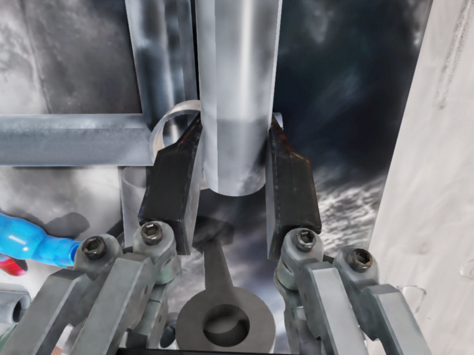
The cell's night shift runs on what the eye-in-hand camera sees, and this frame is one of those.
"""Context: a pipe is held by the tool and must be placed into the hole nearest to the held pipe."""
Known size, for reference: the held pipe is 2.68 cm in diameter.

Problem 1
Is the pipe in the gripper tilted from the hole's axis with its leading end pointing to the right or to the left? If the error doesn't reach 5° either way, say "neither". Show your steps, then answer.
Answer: Leading end at (235, 177)
50 mm back along its center line: (237, 57)
If it were straight, that would be at (241, 54)
The difference has a component of 4.1 px to the left
At about 2.86 px/mm, that's 4.1 / 2.86 = 1.4 mm
Its rear end leans asin(1.4 / 50) = 2° that way, so its leading end points to the right
=> neither
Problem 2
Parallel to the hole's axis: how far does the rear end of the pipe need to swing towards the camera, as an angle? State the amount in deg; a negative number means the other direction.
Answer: -7
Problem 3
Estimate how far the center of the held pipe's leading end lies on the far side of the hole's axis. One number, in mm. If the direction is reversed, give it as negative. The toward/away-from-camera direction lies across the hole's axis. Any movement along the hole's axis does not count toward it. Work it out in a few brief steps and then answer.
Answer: Leading end at (235, 177), hole at (226, 324)
Gap along the axis ≈ 98.1 mm
Pushed straight in, it lands at (226, 326)
Its miss has a component of 2.8 px nearer to the camera
Scale that way ≈ 1.54 px/mm
Offset = 2.8 / 1.54 = 1.8 mm
=> -1.8
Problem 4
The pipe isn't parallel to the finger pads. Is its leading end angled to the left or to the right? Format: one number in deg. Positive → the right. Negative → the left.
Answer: 1
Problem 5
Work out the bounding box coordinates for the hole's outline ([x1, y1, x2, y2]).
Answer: [202, 304, 249, 346]
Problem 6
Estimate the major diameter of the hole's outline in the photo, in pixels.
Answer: 48 px
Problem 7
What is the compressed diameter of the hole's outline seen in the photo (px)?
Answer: 43 px
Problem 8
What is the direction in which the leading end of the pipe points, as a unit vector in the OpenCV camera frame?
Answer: [-0.02, 0.83, 0.56]
